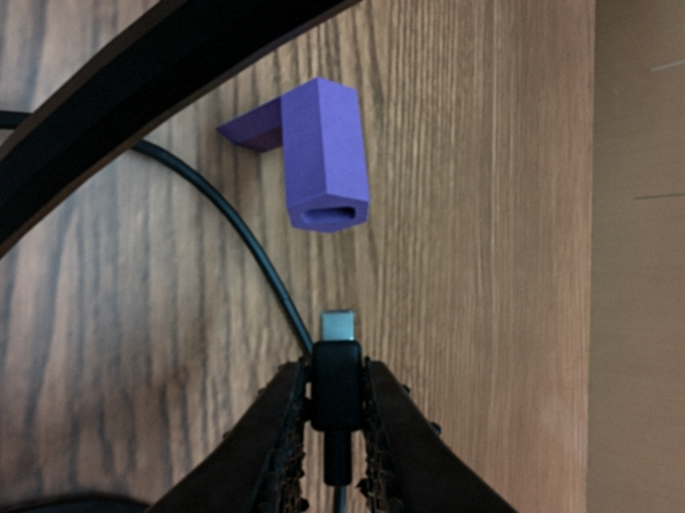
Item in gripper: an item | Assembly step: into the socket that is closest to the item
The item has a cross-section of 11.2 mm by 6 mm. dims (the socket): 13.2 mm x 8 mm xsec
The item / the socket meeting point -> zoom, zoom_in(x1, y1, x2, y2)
zoom_in(110, 113, 510, 513)
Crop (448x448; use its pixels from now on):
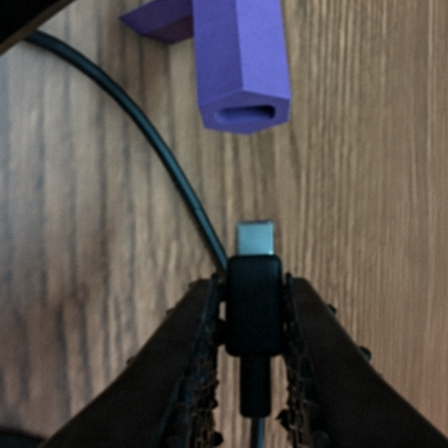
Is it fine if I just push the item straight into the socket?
No. Swing the item's back end 4° right, pivoting on its leading end. Twist it 10° clockwise, as seen from its back end. Then slide it straight in.
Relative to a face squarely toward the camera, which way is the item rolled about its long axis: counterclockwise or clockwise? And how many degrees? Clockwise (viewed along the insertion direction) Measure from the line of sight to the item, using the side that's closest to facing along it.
11° counterclockwise
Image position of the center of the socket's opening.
[245, 114]
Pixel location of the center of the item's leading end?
[254, 220]
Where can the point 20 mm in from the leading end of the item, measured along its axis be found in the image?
[255, 323]
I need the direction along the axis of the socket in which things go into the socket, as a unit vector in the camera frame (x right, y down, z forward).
[-0.09, -0.93, 0.35]
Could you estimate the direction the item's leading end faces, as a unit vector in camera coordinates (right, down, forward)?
[-0.01, -0.94, 0.33]
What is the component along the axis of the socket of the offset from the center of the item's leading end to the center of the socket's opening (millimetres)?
23.8
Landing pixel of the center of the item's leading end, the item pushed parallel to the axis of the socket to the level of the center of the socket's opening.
[245, 115]
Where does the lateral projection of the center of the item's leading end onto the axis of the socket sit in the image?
[254, 219]
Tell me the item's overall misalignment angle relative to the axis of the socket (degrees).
4
